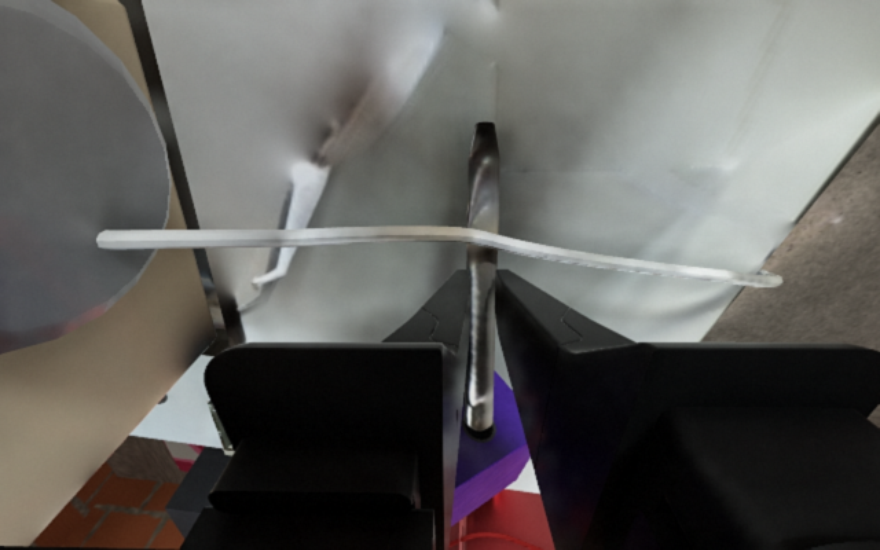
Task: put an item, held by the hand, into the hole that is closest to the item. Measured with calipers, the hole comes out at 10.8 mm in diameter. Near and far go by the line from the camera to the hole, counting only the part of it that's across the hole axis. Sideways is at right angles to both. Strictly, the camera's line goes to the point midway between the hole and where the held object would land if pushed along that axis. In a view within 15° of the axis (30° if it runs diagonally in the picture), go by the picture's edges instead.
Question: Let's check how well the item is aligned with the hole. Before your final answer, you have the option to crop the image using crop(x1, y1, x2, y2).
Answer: crop(400, 330, 560, 490)
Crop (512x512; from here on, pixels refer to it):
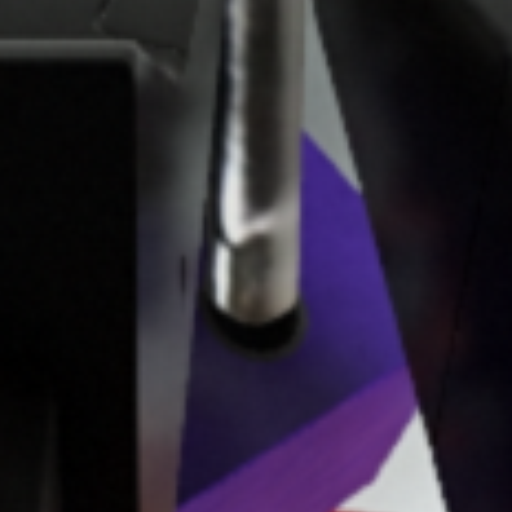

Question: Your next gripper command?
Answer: Tilt the item's tail end 18.7° right and 18.9° towards the camera, pivoting on its leading end. Shift the item 5.1 mm away from the camera. Then guide it straight in.

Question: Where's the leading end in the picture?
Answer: (251, 307)

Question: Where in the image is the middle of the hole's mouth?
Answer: (253, 307)

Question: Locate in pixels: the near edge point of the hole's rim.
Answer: (237, 345)

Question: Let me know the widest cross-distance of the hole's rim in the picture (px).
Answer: 97 px

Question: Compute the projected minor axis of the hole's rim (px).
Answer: 78 px

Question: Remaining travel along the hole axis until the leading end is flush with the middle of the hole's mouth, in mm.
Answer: 6.9 mm

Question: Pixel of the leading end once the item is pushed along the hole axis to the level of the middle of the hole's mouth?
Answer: (236, 341)

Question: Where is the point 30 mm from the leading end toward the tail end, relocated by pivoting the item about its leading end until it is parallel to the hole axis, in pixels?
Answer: (326, 127)

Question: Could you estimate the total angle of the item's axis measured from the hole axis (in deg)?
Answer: 26.3°
